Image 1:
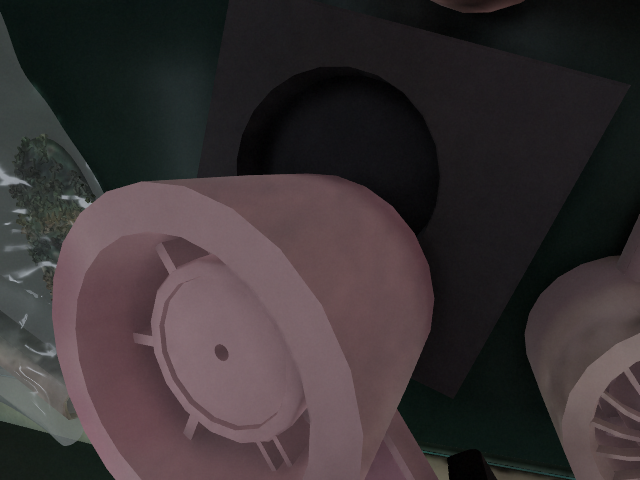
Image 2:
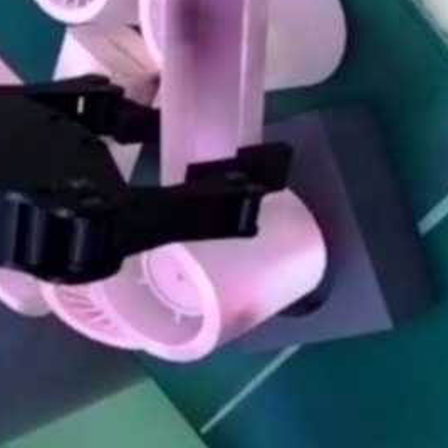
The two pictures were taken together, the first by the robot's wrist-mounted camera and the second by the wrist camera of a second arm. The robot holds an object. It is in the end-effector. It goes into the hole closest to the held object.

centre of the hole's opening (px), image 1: (328, 181)
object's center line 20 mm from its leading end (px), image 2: (221, 257)
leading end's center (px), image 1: (316, 289)

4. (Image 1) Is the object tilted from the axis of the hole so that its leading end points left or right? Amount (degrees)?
6.6 degrees right

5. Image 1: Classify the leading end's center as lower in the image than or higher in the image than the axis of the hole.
lower

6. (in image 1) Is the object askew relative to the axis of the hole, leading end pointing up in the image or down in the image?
down

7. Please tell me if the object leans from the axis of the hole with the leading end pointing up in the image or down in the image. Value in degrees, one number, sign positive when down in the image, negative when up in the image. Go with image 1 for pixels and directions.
3.1
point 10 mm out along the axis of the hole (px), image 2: (259, 262)
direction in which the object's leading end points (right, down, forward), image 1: [0.45, -0.19, 0.88]

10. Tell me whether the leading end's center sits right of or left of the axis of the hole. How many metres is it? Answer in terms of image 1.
0.004 m right

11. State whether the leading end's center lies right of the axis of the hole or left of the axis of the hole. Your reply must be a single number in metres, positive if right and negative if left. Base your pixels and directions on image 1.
0.004
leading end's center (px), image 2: (265, 236)
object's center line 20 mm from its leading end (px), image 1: (274, 317)
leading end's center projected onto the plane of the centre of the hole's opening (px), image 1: (340, 264)
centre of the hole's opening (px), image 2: (278, 254)
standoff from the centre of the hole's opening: 0.021 m
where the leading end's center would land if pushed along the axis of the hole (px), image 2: (307, 222)
